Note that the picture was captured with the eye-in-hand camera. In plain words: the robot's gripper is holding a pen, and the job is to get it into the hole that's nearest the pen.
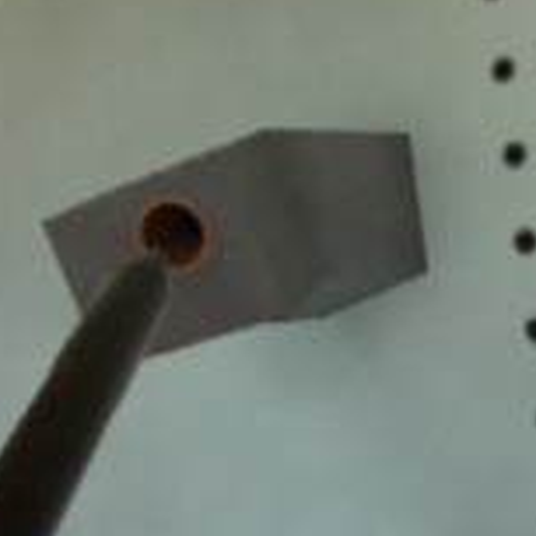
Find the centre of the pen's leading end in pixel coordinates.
[158, 255]

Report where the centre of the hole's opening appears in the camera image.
[172, 235]

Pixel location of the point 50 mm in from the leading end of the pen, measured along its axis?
[83, 387]

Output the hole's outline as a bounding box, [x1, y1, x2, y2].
[141, 203, 203, 267]

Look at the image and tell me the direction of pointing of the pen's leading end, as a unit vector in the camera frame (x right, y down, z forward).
[0.27, -0.30, 0.91]

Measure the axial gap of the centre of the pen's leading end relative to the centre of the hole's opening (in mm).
18 mm

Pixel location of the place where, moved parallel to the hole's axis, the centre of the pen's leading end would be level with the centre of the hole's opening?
[193, 231]

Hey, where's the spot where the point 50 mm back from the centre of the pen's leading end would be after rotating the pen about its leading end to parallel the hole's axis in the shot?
[20, 347]

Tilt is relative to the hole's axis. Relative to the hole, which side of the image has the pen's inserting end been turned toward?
Left

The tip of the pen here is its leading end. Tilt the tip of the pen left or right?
Right

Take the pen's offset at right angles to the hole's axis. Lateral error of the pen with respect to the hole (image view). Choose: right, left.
Right

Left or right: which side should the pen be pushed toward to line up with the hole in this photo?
left

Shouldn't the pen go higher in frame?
No

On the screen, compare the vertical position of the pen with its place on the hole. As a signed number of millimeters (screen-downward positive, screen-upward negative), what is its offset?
-1 mm
